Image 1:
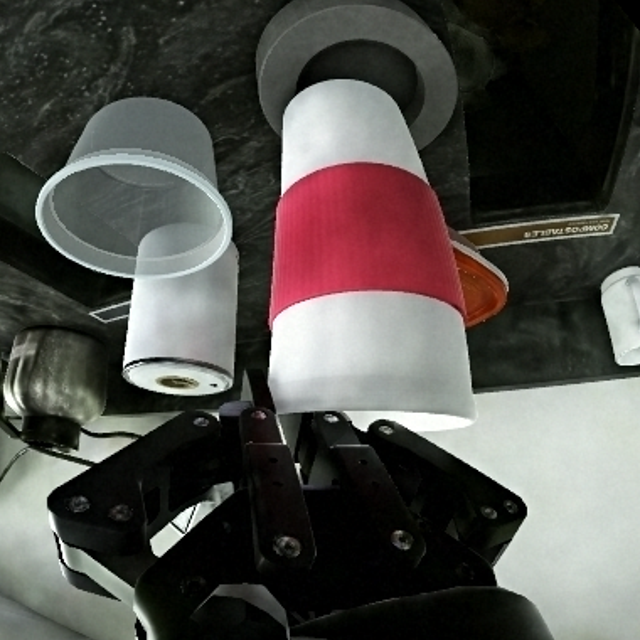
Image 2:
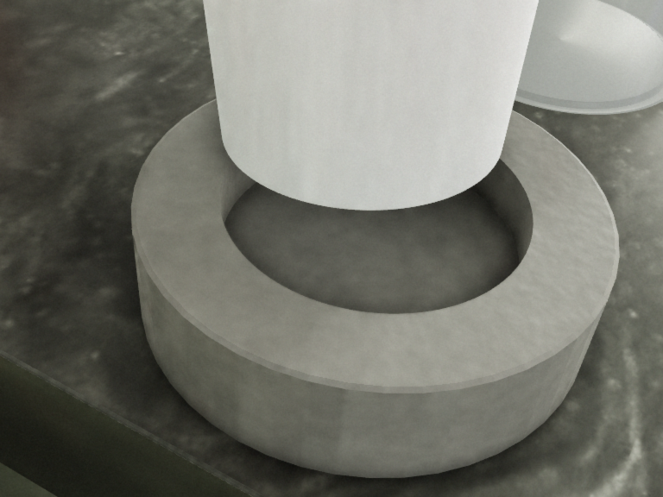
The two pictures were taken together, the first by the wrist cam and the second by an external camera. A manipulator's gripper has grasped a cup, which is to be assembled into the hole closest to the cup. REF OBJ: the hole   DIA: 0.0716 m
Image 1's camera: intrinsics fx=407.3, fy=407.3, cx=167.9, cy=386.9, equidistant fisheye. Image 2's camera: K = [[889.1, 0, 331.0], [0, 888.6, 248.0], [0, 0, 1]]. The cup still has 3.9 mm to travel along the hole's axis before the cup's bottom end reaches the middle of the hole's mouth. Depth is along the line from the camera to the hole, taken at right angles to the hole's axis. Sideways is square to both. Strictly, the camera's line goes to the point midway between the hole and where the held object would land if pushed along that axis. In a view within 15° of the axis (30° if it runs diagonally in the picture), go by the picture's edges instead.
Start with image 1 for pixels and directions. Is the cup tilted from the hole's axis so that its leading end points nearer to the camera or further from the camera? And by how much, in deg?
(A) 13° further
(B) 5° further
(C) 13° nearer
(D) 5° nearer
D
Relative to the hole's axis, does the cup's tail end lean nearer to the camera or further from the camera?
Further
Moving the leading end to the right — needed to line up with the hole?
Yes
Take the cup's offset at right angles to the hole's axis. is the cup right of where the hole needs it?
no
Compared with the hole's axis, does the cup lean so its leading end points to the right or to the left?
Right
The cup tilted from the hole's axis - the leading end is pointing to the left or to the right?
Right
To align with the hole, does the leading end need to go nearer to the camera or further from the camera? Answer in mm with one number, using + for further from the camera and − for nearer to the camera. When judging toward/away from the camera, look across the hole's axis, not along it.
-13.5
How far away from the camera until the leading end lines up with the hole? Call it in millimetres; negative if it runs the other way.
-13.5
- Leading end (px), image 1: [343, 124]
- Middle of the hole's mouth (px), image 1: [361, 96]
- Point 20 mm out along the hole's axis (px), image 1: [370, 117]
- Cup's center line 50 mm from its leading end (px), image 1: [355, 193]
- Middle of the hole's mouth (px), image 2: [376, 198]
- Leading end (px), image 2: [361, 132]
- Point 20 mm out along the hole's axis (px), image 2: [386, 126]
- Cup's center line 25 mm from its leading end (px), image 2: [366, 35]
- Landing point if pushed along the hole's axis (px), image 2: [360, 145]
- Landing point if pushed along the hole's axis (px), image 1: [341, 120]
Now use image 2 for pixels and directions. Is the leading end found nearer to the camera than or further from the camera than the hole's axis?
Further
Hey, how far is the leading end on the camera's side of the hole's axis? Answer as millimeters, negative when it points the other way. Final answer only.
-19.6
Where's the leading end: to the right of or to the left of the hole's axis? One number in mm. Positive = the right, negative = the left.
-5.4
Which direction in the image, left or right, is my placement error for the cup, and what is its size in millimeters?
Left, 5.4 mm
